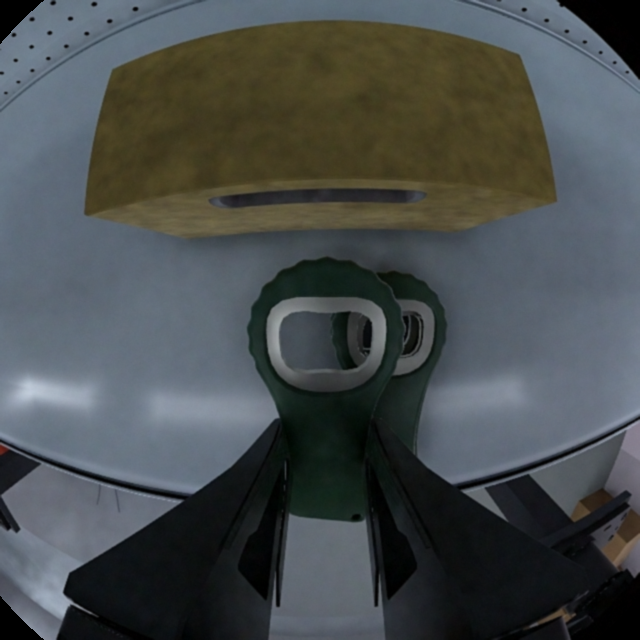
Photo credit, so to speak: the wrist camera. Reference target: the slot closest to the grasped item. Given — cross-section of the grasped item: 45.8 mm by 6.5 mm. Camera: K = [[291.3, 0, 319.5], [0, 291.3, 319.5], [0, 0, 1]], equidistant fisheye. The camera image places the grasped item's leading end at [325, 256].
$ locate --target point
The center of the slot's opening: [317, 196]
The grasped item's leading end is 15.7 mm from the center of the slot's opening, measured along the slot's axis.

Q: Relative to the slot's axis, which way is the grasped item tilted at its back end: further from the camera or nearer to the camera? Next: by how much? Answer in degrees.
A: Further, 8°

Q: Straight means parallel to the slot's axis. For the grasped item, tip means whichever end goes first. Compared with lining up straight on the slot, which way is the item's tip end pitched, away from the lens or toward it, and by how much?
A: Toward the lens, 8°

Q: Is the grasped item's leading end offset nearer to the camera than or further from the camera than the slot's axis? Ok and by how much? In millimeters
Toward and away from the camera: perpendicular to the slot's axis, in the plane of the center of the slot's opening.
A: Further, 3.4 mm

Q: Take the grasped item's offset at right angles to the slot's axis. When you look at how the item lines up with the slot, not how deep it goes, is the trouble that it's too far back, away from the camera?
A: Yes

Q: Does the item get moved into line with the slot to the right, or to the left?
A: left

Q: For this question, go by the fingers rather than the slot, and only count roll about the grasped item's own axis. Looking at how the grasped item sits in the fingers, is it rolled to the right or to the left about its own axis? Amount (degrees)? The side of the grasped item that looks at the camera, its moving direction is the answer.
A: 0°

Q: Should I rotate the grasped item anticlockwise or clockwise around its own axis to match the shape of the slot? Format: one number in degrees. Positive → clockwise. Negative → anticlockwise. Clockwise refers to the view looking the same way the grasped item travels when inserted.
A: -1

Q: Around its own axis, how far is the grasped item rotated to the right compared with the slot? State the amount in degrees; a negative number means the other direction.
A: 1
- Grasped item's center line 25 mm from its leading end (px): [327, 344]
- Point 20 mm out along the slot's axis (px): [318, 272]
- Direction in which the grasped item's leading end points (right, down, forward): [-0.03, -0.96, -0.28]
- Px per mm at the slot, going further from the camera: 1.0
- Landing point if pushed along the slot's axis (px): [323, 199]
